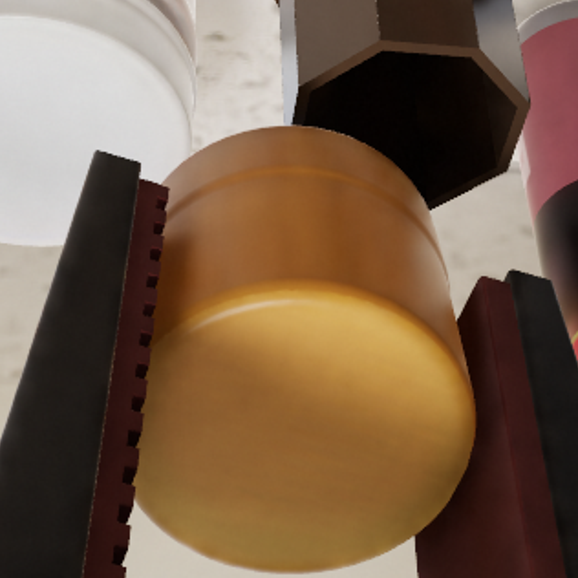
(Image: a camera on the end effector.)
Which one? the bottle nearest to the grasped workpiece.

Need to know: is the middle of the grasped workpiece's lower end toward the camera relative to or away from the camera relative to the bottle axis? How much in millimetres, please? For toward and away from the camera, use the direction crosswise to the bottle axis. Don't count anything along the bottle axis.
away, 2 mm

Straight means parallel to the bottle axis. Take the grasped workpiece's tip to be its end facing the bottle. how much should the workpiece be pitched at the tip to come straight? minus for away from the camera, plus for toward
+19°

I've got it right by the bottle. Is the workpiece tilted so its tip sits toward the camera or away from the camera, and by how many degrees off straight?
Tip away from the camera, 19°

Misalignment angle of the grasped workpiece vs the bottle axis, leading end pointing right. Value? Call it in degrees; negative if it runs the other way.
-1

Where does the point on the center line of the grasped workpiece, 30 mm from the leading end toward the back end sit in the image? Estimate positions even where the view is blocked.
[293, 429]

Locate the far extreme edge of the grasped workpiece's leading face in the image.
[298, 381]

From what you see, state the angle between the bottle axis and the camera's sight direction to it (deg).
46°

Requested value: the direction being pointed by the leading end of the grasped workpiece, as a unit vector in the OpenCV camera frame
[-0.02, -0.54, 0.84]

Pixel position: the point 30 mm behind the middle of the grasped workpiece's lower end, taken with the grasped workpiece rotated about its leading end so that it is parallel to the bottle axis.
[293, 498]

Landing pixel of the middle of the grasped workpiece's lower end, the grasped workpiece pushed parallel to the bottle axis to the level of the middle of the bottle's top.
[282, 151]
